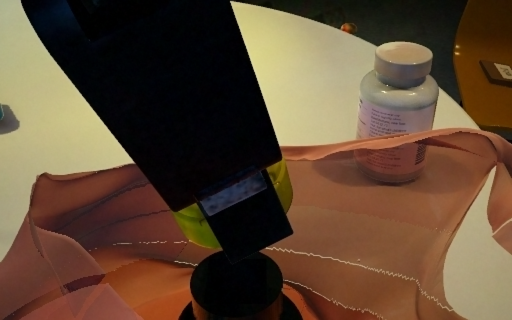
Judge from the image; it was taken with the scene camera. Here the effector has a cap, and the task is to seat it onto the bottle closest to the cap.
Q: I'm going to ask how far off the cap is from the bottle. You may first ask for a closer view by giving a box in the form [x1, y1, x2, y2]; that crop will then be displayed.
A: [120, 90, 350, 320]
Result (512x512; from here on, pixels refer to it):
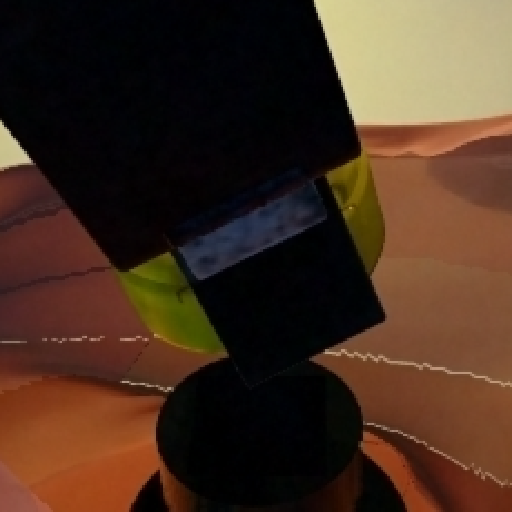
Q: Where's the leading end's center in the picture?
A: [257, 253]
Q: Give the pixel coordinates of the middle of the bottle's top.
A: [259, 423]
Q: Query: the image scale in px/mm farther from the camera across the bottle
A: 4.7
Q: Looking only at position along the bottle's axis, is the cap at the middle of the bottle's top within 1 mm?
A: No
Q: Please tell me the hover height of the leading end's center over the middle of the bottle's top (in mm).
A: 27 mm
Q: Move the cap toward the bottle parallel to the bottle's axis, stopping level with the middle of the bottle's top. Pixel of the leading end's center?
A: [264, 380]
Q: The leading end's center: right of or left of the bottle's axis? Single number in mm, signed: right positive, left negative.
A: 1
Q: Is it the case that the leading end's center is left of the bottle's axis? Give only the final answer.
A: No
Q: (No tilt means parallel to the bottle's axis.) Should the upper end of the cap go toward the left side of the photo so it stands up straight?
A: No
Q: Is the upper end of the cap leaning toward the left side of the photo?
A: Yes
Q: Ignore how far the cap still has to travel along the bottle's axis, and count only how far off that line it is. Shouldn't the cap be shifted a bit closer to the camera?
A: Yes
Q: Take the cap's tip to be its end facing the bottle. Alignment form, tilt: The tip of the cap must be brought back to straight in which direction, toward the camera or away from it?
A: The tip must be brought back 3° toward the camera.
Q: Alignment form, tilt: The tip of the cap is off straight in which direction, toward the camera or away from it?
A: The tip is off straight by 3° away from the camera.
